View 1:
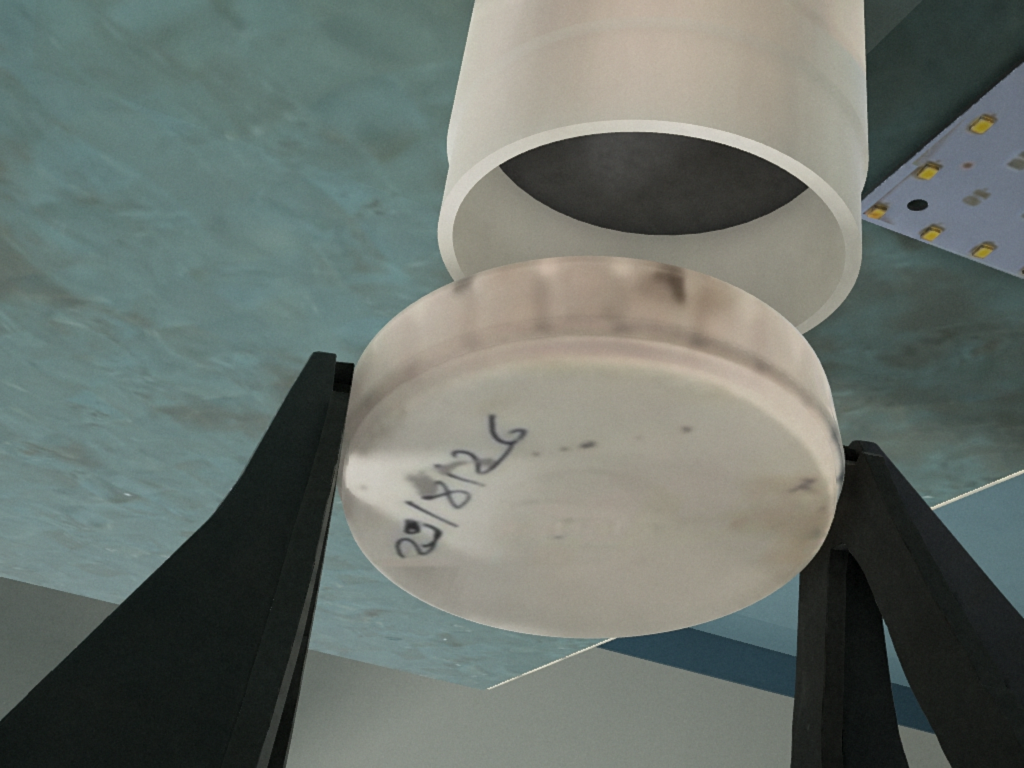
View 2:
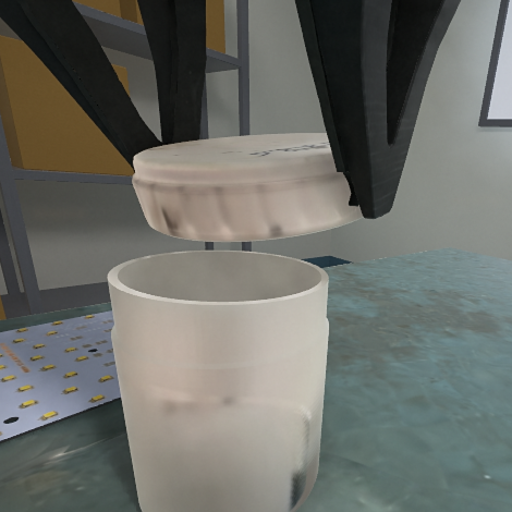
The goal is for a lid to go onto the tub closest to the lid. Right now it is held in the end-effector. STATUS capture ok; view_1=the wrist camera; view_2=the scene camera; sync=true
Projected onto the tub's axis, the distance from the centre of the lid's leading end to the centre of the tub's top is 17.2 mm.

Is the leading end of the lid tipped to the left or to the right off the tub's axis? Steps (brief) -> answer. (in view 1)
Leading end at (585, 425)
10 mm back along its center line: (585, 488)
If it were straight, that would be at (578, 495)
The difference has a component of 7.3 px to the right
At about 7.94 px/mm, that's 7.3 / 7.94 = 0.9 mm
Its tail end leans asin(0.9 / 10) = 5° that way, so its leading end points to the left
Answer: left
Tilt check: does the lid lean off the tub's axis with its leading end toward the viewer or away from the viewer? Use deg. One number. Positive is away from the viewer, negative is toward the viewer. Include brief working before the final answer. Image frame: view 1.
Leading end at (585, 425)
10 mm back along its center line: (585, 488)
If it were straight, that would be at (578, 495)
The difference has a component of 6.4 px toward the viewer
At about 3.1 px/mm, that's 6.4 / 3.1 = 2.1 mm
Its tail end leans asin(2.1 / 10) = 12° that way, so its leading end points away from the viewer
Answer: 12
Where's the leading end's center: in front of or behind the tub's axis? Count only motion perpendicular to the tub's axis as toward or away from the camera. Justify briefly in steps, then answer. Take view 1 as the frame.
View 1: leading end at (585, 425), tub at (644, 261)
View 2: leading end at (271, 204), tub at (228, 271)
Let g be the gap along the axis, d the offset away from view 1's camera, and s the offset to the right in view 1
s ≈ -5.4 mm
In view 1 it looks 21.9 mm out along the axis: 0.82 g + 0.57 d + 0.01 s = 21.9
In view 2 it looks 12.0 mm across the axis (right is positive): 0.54 d - 0.84 s = 12.0
Solving: g = 17.2 mm, d = 13.8 mm
Answer: behind
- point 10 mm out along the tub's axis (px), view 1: (638, 328)
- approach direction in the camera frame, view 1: [0.13, -0.88, 0.47]
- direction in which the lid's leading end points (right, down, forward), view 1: [0.04, -0.76, 0.64]
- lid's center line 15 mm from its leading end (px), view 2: (262, 147)
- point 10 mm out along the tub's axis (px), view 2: (227, 233)
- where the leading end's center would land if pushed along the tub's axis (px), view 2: (271, 264)
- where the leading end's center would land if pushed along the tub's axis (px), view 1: (597, 314)
